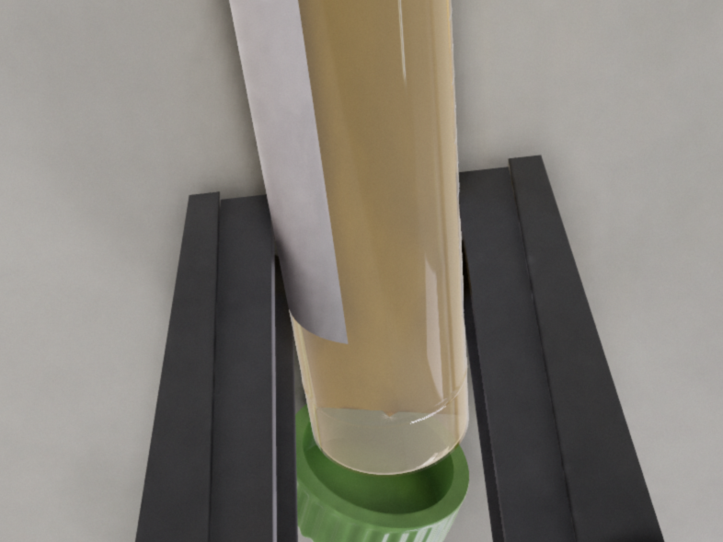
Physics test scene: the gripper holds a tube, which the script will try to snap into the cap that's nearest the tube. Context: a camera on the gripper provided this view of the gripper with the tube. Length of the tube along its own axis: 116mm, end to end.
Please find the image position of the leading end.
(389, 418)
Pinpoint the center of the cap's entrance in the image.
(378, 454)
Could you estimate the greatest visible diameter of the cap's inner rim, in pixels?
156 px
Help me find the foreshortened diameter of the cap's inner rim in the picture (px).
106 px
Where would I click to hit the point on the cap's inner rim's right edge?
(452, 481)
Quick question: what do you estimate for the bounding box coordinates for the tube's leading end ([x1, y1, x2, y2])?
[312, 366, 468, 477]
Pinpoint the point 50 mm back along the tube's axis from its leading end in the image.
(359, 168)
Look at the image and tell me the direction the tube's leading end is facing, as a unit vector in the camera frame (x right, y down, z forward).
[0.14, 0.76, 0.63]
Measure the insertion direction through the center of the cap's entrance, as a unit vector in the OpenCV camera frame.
[-0.20, 0.77, 0.61]
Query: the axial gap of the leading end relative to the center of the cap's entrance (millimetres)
9 mm
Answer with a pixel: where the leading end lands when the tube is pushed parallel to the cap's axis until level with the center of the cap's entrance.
(376, 455)
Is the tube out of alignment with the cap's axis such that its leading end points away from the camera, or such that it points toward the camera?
away
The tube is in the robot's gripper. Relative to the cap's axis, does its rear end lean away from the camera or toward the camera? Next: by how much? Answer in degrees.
toward, 7°
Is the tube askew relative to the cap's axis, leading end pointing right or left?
right
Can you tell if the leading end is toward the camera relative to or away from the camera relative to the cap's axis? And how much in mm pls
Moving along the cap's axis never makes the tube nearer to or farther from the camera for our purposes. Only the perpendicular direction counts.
0 mm
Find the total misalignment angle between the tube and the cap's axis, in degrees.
20°
